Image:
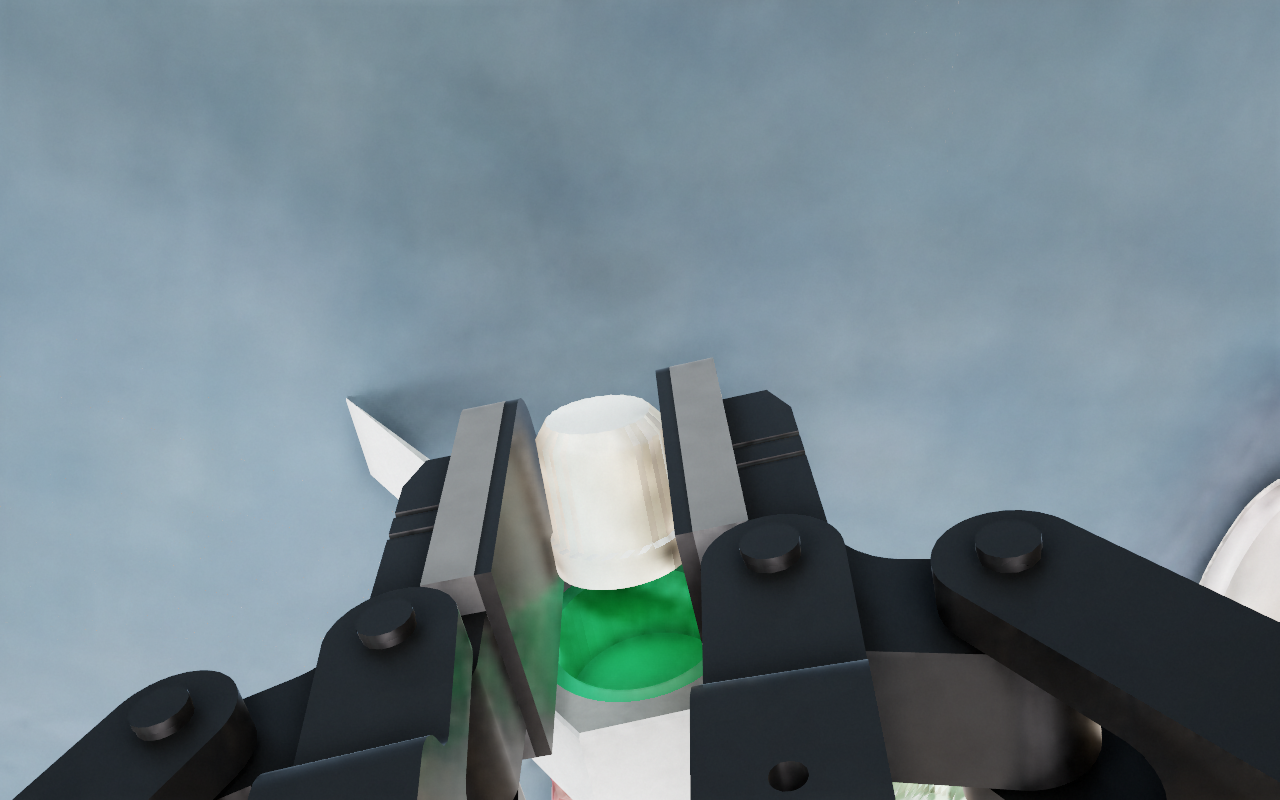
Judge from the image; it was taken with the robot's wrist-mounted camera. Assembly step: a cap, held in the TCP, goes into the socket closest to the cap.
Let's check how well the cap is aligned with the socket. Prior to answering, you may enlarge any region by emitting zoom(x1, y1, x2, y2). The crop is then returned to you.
zoom(330, 340, 780, 790)
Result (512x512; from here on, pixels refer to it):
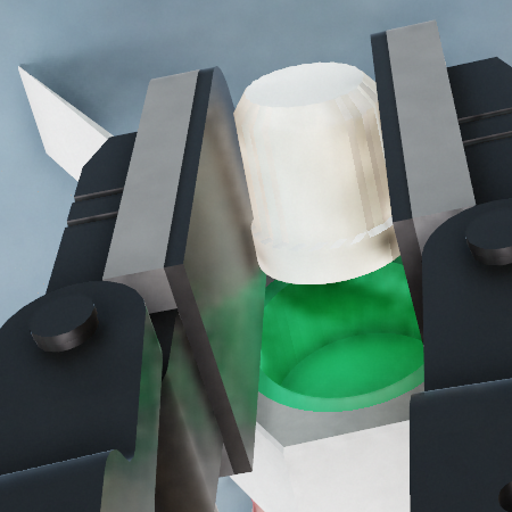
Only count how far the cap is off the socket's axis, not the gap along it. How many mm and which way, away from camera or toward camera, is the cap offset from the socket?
4 mm away from the camera.
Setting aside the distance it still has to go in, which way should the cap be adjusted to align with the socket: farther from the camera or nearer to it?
Nearer
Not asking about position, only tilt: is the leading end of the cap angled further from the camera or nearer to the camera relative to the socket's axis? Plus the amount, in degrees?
13 degrees nearer
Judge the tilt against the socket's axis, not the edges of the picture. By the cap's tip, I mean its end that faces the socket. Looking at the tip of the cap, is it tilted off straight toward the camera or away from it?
Toward
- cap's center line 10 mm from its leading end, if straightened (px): (319, 167)
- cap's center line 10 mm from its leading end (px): (319, 155)
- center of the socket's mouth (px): (350, 325)
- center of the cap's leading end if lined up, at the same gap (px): (339, 272)
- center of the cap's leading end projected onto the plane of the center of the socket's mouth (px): (347, 297)
